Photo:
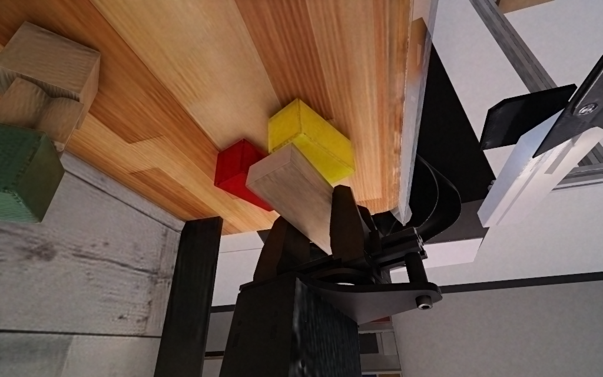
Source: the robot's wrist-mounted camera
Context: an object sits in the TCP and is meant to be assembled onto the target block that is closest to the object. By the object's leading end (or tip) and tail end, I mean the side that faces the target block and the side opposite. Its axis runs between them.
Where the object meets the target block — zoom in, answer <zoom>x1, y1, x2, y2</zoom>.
<zoom>220, 70, 400, 250</zoom>
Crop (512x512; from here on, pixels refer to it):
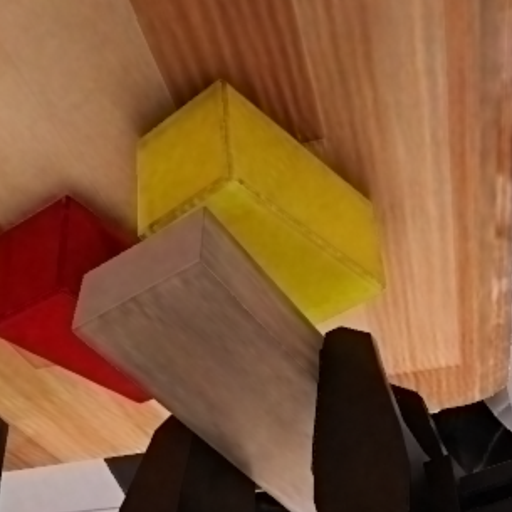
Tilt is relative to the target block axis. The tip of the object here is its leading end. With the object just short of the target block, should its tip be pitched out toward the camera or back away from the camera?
Out toward the camera
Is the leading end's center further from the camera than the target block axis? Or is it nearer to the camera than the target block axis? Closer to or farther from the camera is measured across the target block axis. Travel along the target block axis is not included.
Nearer
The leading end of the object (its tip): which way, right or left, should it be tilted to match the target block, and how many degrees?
Left, 3°
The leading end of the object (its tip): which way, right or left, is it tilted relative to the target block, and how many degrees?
Right, 3°
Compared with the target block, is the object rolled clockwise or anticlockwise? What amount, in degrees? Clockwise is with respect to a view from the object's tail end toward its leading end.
6° clockwise
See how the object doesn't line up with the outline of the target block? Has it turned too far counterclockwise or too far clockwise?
clockwise
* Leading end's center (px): (279, 376)
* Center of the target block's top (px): (270, 268)
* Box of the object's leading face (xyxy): [83, 202, 434, 494]
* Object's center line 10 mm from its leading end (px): (280, 414)
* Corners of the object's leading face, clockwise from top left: (83, 273), (204, 202), (434, 458), (330, 494)
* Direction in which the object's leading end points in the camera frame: [0.02, -0.72, 0.69]
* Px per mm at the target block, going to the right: 4.3
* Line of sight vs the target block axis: 55°
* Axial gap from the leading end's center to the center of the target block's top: 30.4 mm
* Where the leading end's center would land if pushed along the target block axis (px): (269, 258)
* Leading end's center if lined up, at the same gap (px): (280, 385)
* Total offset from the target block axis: 4.0 mm
